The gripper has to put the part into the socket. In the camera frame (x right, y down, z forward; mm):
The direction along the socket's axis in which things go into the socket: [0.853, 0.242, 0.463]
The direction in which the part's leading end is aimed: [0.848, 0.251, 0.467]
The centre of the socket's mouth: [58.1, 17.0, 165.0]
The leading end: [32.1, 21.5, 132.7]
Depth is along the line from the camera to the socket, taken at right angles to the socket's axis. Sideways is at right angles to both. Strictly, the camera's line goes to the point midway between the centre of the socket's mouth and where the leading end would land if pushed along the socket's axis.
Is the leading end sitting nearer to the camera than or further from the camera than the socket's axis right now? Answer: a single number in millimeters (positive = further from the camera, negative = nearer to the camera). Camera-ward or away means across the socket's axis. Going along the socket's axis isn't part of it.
-16.9
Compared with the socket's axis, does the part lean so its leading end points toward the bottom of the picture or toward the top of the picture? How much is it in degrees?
1° down
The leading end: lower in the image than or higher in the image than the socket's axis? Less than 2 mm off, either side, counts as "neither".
Lower
